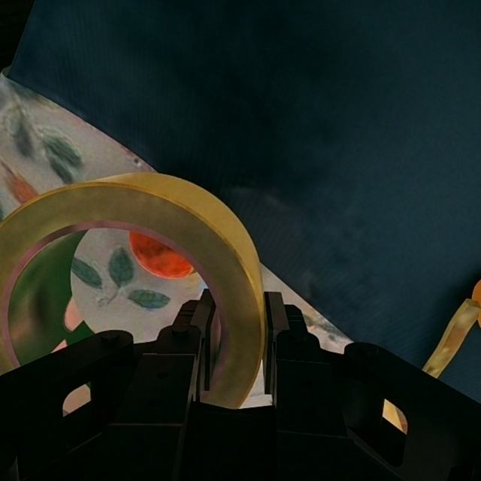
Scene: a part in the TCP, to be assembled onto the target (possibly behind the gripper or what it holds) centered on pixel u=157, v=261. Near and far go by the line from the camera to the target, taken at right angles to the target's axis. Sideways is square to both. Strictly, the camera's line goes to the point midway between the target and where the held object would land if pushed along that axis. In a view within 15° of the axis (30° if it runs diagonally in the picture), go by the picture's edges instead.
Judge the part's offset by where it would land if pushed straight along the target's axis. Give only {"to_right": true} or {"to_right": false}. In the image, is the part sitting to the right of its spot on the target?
{"to_right": true}

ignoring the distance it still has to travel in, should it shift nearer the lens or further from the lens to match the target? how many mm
further from the lens, 8.4 mm

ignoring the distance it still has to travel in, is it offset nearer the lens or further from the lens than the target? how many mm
nearer the lens, 8.4 mm

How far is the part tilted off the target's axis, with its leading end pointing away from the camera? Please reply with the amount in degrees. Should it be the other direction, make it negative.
24

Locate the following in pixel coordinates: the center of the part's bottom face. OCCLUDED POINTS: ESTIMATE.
(149, 286)

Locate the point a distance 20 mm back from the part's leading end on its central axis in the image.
(137, 302)

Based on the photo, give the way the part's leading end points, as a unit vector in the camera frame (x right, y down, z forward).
[0.04, -0.23, 0.97]

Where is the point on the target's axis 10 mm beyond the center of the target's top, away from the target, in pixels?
(150, 274)

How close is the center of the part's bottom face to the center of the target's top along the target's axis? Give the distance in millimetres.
24.1 mm

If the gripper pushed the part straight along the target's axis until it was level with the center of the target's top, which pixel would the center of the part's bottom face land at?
(168, 254)

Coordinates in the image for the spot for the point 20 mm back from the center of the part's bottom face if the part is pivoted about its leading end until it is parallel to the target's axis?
(131, 317)
